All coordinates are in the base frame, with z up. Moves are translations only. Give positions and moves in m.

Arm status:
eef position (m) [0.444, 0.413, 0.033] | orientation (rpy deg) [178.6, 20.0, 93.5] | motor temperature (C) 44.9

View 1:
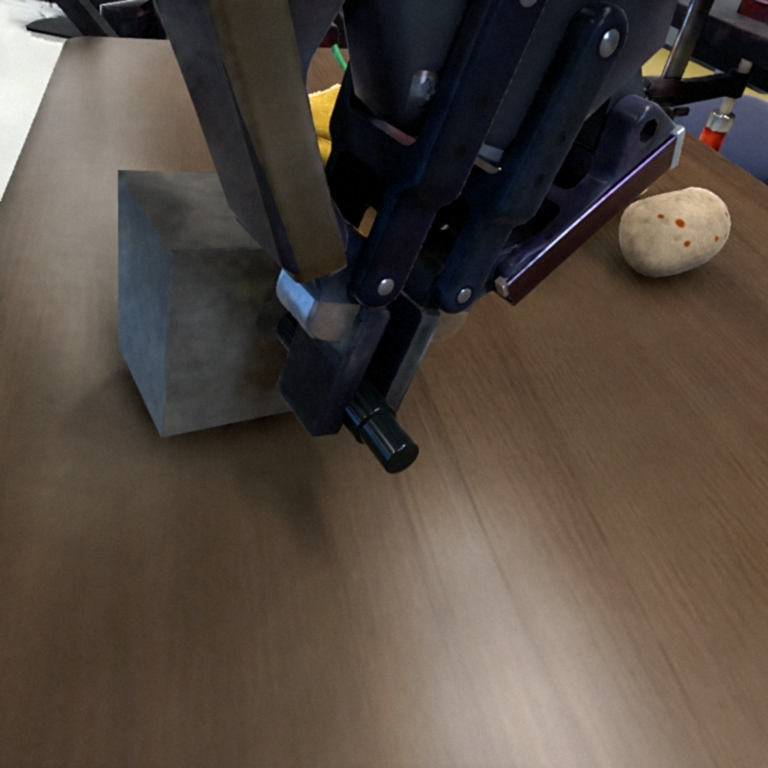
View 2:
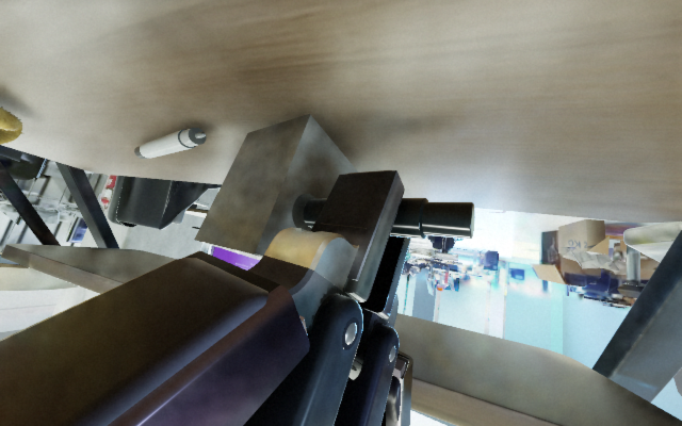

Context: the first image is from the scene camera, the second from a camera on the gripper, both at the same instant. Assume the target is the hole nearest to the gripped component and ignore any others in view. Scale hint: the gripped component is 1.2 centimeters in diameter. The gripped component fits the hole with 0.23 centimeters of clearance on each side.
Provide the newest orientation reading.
[178.6, 20.0, 93.5]
